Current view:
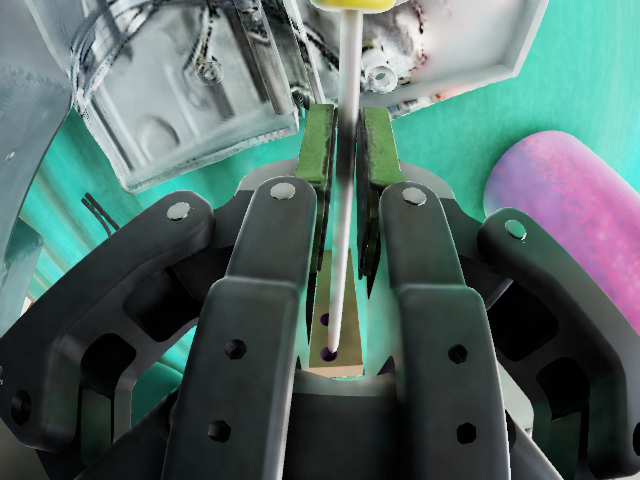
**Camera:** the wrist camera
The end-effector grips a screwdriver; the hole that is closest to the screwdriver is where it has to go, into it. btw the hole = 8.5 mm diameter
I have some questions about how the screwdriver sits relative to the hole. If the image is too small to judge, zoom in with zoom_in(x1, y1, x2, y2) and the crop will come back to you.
zoom_in(270, 290, 370, 390)
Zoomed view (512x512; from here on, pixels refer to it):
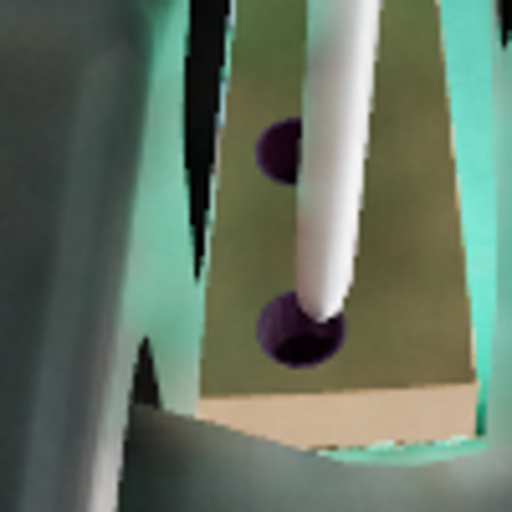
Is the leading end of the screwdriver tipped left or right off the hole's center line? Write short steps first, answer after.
Leading end at (318, 317)
30 mm back along its center line: (334, 147)
If it were straight, that would be at (301, 173)
The difference has a component of 35.8 px right
At about 11.2 px/mm, that's 35.8 / 11.2 = 3.2 mm
Its back end leans asin(3.2 / 30) = 6° that way, so its leading end points left
=> left
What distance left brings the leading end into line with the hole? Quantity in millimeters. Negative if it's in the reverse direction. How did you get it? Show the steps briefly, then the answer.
Leading end at (318, 317), hole at (301, 328)
Gap along the axis ≈ 2.7 mm
Pushed straight in, it lands at (320, 328)
Its miss has a component of 18.6 px right
Scale that way ≈ 9.41 px/mm
Offset = 18.6 / 9.41 = 2.0 mm
=> 2.0
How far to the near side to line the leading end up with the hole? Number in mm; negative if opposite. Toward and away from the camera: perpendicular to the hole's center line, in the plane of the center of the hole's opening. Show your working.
Leading end at (318, 317), hole at (301, 328)
Gap along the axis ≈ 2.7 mm
Pushed straight in, it lands at (320, 328)
Its miss has a component of 2.2 px to the near side
Scale that way ≈ 8.3 px/mm
Offset = 2.2 / 8.3 = 0.3 mm
=> -0.3
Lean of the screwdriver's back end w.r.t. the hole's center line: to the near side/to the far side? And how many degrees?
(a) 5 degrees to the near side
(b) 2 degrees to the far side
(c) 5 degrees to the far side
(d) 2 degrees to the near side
c
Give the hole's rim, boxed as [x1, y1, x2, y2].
[261, 293, 341, 364]
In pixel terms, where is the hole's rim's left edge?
(261, 333)
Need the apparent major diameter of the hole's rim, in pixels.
82 px
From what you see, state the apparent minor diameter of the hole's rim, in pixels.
71 px
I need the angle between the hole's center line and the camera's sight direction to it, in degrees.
25 degrees
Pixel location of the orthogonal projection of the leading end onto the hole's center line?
(300, 317)
